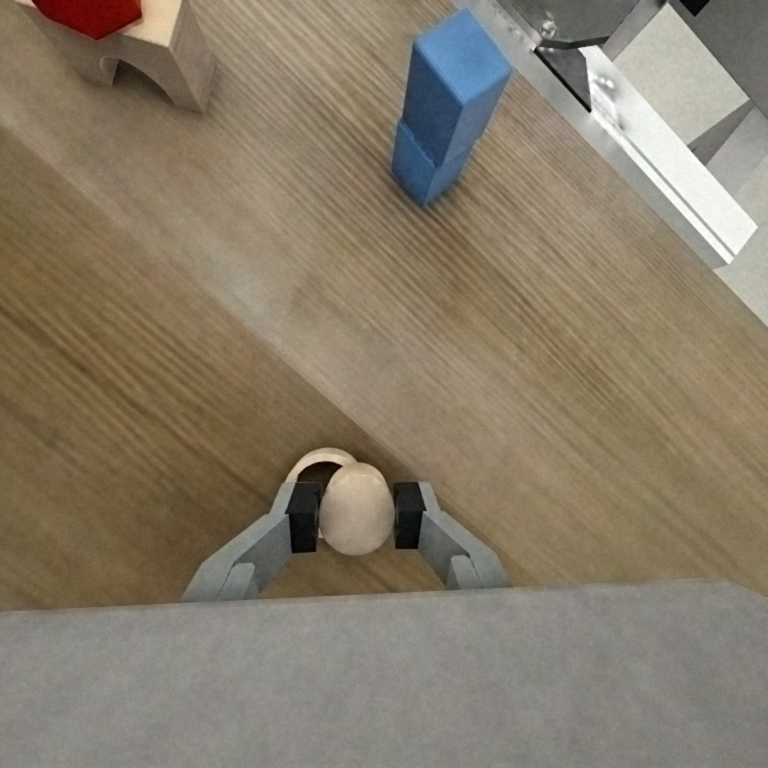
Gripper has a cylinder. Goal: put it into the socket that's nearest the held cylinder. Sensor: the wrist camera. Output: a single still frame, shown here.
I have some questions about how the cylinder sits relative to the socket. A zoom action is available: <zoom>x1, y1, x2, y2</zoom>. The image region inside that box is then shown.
<zoom>250, 360, 500, 610</zoom>
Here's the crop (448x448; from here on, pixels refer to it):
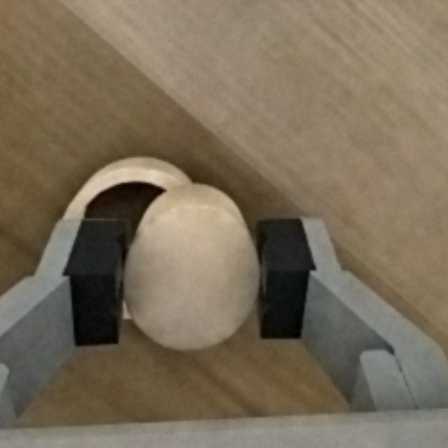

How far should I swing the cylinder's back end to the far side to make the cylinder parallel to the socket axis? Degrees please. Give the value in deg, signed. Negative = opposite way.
5.7

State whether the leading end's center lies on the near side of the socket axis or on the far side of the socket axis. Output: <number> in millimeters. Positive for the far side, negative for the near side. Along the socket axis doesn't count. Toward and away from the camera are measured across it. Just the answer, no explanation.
-3.8

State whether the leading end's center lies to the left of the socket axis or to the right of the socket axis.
right

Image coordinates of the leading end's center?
x=192, y=238

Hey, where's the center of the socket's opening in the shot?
x=133, y=243

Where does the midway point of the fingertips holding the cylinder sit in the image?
x=193, y=237

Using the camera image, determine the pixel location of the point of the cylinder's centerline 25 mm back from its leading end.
x=192, y=271

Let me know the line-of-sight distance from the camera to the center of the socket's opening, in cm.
14.0 cm

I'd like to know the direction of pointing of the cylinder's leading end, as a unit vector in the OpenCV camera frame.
[-0.10, 0.13, 0.99]

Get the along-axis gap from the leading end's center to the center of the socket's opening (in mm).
2.3 mm

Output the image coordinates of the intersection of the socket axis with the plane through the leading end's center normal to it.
x=131, y=246

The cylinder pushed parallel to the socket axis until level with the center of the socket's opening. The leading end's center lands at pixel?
x=192, y=235

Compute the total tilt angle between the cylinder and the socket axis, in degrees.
5.8 degrees
